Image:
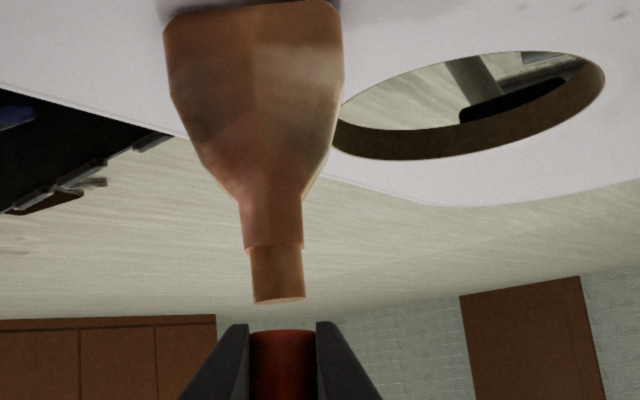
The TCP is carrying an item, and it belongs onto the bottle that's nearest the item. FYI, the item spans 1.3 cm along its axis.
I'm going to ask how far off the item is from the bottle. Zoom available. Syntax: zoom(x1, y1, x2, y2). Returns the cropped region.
zoom(210, 230, 380, 400)
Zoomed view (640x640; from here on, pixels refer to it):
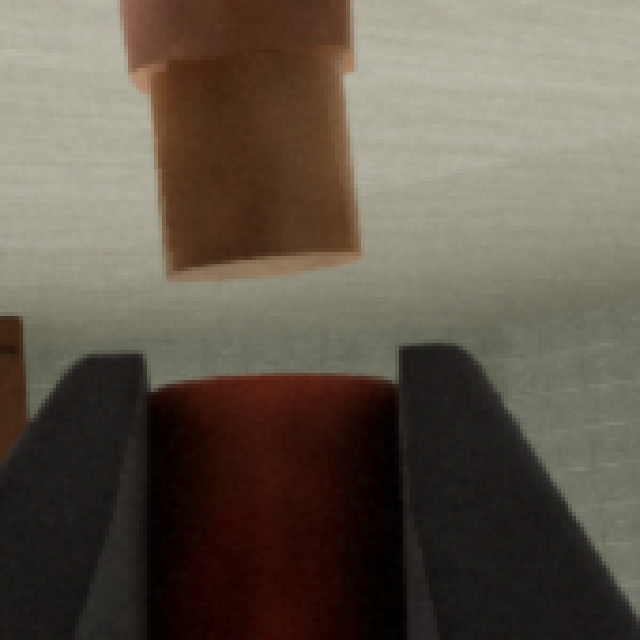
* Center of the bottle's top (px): (264, 267)
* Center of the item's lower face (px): (274, 385)
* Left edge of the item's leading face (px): (137, 389)
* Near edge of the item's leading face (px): (273, 370)
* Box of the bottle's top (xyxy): [165, 252, 362, 282]
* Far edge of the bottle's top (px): (265, 277)
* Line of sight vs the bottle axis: 84°
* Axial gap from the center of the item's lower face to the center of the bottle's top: 5.4 mm
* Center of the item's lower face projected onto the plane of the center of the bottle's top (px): (263, 267)
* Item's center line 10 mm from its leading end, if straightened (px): (296, 609)
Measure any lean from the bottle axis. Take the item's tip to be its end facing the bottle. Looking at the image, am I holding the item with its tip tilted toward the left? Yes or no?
No
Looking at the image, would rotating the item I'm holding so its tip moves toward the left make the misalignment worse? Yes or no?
No
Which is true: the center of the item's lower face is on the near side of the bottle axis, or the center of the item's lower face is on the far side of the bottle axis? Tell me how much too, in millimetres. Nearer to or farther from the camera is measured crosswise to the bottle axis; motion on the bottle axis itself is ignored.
0.3 mm to the near side
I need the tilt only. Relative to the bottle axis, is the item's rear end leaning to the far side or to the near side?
Near side
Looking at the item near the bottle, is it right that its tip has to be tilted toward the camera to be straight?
Yes
